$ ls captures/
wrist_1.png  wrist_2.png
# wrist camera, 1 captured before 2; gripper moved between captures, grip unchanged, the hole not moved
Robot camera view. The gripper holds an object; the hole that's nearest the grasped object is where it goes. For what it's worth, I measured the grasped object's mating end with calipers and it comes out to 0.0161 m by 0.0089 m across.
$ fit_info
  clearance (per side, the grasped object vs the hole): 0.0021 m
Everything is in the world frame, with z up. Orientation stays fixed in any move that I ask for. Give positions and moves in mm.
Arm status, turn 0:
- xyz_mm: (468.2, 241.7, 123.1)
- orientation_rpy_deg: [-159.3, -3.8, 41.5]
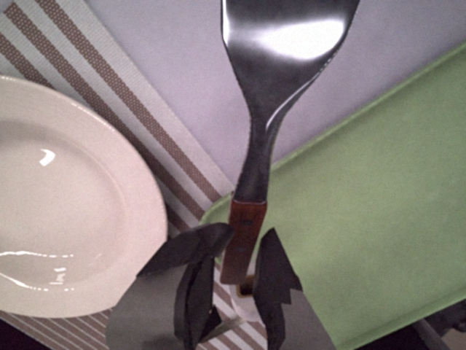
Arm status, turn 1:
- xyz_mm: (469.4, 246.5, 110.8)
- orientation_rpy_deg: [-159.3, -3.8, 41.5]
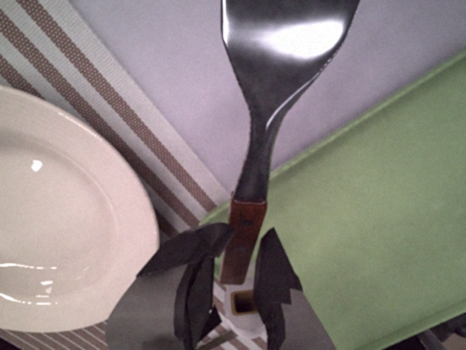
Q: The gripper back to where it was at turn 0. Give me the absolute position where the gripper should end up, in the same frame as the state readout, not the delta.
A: (468.2, 241.7, 123.1)
